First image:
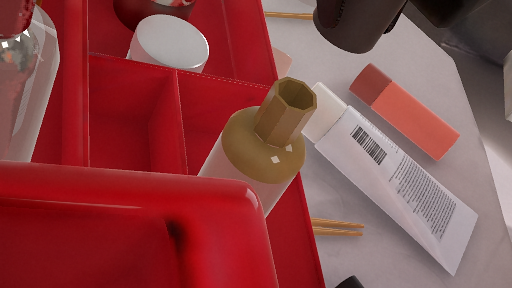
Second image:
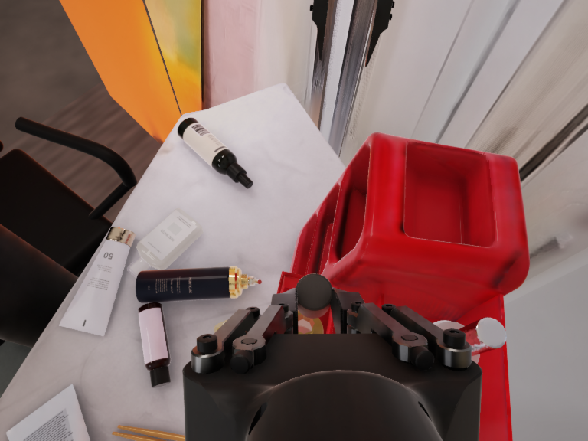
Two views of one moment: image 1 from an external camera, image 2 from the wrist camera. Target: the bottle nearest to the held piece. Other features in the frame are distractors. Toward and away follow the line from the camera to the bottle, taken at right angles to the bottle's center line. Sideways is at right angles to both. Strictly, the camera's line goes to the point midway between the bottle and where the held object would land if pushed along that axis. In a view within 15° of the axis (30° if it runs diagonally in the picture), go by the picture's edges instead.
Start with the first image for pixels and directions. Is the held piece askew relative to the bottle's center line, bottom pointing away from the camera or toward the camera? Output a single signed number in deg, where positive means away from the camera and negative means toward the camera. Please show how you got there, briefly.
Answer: Bottom at (342, 31)
10 mm back along its center line: (358, 6)
If it were straight, that would be at (357, 7)
The difference has a component of 0.9 px away from the camera
At about 1.7 px/mm, that's 0.9 / 1.7 = 0.5 mm
Its upper end leans asin(0.5 / 10) = 3° that way, so its bottom points toward the camera
Answer: -3
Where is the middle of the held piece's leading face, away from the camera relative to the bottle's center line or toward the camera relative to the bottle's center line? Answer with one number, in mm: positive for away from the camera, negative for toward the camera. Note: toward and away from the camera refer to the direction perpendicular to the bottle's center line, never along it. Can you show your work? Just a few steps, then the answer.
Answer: The first image: bottom at (342, 31), bottle at (296, 94)
The second image: bottom at (312, 301), bottle at (304, 323)
Let g be the gap along the axis, d the offset away from the first image's camera, and s the offset to the right in the first image
s ≈ 1.6 mm
In the first image it looks 24.6 mm out along the axis: 0.78 g + 0.62 d = 24.6
In the second image it looks 14.5 mm out along the axis: 0.22 g - 0.85 d + 0.48 s = 14.5
Solving: g = 36.8 mm, d = -6.6 mm
Answer: -6.6
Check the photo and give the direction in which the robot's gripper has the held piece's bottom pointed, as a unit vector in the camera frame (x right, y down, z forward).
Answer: [-0.41, 0.64, 0.65]
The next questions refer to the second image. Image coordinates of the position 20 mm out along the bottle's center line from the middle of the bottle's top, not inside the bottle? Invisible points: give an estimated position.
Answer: (305, 316)
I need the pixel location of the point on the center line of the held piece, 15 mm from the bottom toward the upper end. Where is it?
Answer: (313, 294)
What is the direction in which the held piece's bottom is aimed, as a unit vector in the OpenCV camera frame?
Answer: [0.01, 0.44, 0.90]
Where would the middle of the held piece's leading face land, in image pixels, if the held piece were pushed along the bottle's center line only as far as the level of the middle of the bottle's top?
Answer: (308, 314)
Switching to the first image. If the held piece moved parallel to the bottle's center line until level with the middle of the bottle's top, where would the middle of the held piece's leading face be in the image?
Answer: (293, 107)
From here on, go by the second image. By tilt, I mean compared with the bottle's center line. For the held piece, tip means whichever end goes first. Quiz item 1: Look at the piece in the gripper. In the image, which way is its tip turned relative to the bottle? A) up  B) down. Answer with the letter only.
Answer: A
